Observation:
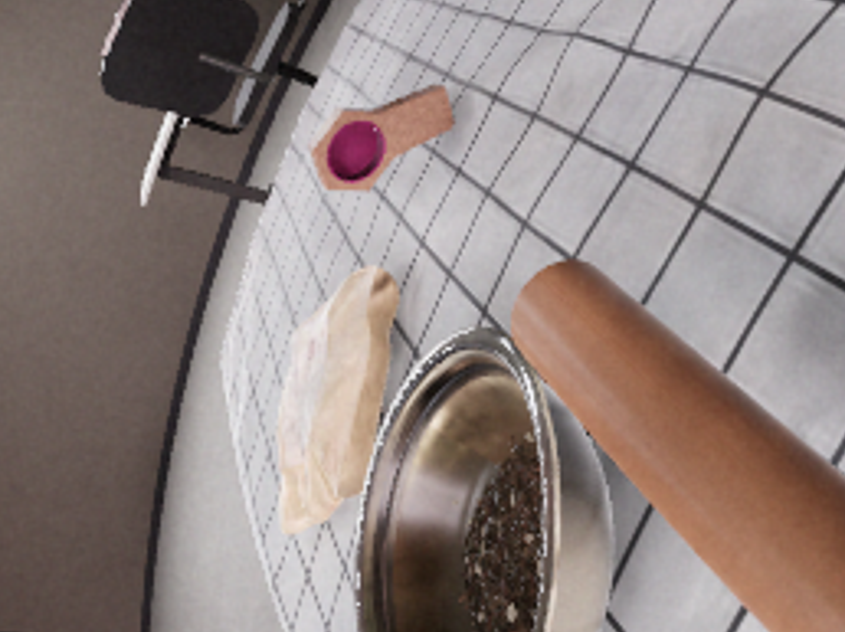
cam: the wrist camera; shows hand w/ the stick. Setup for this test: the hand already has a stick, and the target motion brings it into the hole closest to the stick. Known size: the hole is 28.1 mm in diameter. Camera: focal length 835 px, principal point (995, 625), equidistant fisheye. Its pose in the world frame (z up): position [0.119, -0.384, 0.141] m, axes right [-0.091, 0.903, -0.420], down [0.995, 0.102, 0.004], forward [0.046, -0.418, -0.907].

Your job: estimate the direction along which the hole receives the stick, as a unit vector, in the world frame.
[-0.47, -0.88, 0.00]

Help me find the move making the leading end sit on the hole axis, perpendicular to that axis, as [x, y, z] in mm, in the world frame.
[0.5, -0.3, -7.2]

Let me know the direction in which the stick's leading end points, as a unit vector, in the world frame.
[-0.53, -0.85, -0.03]

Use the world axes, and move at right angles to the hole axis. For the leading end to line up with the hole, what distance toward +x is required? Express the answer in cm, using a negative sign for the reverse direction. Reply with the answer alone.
0.05

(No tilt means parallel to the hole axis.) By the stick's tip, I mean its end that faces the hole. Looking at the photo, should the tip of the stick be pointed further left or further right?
It should be pointed further left.

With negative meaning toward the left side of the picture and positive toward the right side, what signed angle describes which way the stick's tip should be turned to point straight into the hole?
-4°

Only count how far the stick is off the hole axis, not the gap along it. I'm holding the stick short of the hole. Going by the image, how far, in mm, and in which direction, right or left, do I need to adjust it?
4.2 mm, right

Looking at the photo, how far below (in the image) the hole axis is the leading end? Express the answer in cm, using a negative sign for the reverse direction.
-0.59

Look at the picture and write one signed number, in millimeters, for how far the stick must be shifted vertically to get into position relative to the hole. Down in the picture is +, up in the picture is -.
+5.9 mm

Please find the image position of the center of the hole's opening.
(356, 151)

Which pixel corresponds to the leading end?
(561, 311)

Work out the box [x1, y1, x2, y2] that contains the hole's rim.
[328, 122, 383, 180]

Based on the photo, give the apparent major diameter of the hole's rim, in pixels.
61 px

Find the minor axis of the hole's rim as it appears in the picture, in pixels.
50 px

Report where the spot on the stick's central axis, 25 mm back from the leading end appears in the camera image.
(605, 355)

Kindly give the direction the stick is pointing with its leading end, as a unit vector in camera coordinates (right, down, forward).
[-0.71, -0.61, 0.36]

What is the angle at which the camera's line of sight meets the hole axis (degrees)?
15°

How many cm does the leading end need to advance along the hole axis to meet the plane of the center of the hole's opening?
Unclear from this far: probably 22.30 to 26.90 cm. A closer look would settle it.

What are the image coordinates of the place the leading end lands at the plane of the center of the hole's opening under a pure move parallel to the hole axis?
(344, 146)
